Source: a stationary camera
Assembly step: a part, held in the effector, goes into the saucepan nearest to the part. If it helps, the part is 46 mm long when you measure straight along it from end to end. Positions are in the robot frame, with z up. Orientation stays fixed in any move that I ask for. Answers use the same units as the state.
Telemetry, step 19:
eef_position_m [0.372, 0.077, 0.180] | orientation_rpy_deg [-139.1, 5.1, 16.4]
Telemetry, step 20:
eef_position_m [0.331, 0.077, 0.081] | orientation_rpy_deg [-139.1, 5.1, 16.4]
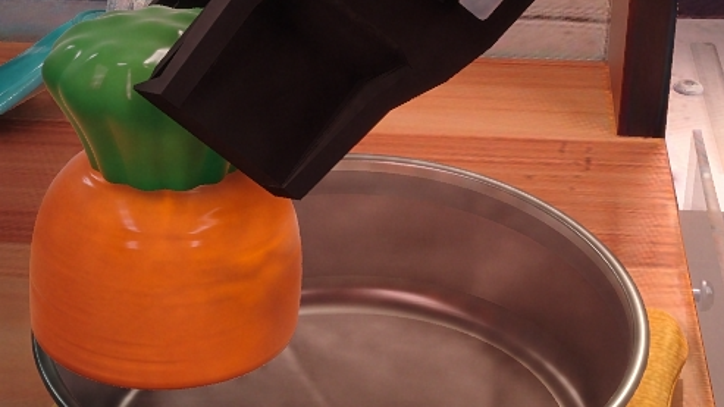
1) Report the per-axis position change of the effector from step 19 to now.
[-0.041, 0.000, -0.099]
